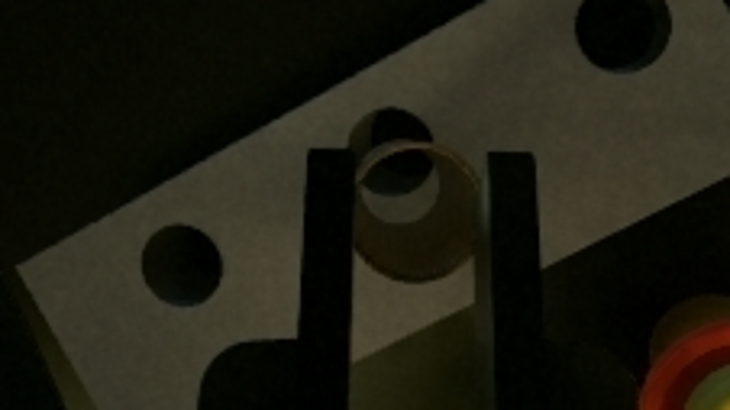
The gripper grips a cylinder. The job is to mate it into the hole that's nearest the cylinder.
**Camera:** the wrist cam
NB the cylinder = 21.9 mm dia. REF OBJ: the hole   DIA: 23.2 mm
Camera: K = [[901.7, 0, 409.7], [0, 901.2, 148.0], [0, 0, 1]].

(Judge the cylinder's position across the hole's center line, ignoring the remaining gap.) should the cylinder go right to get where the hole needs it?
no

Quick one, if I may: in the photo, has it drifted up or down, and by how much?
Down, 6.5 mm

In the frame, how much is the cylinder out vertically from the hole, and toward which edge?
6.5 mm, toward the bottom edge

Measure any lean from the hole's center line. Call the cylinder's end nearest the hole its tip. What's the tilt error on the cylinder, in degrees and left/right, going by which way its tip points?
10° left

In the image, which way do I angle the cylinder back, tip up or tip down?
Tip up
